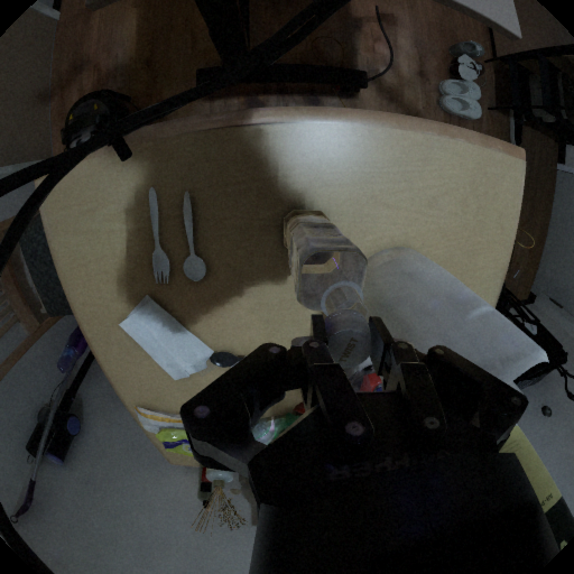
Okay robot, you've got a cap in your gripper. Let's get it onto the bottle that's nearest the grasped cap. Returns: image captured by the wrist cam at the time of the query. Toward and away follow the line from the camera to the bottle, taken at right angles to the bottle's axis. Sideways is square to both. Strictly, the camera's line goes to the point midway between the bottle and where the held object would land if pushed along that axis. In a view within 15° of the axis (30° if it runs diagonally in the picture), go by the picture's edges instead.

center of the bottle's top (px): x=350, y=316
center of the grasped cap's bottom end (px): x=344, y=330
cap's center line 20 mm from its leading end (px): x=348, y=349
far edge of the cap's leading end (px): x=352, y=347
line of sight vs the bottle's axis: 39°
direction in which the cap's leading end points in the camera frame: [0.07, -0.42, 0.91]

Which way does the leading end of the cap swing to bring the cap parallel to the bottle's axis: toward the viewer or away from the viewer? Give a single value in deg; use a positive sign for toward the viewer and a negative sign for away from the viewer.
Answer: +6

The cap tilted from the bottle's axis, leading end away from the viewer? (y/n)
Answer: yes

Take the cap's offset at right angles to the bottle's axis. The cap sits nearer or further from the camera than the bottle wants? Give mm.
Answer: Further, 3.1 mm.

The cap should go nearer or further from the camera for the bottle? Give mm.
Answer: Nearer, 3.1 mm.

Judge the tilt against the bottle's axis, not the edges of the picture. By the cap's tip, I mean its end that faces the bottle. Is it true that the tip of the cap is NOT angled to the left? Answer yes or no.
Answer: yes

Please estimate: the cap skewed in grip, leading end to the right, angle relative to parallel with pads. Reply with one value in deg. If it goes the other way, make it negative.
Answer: 0
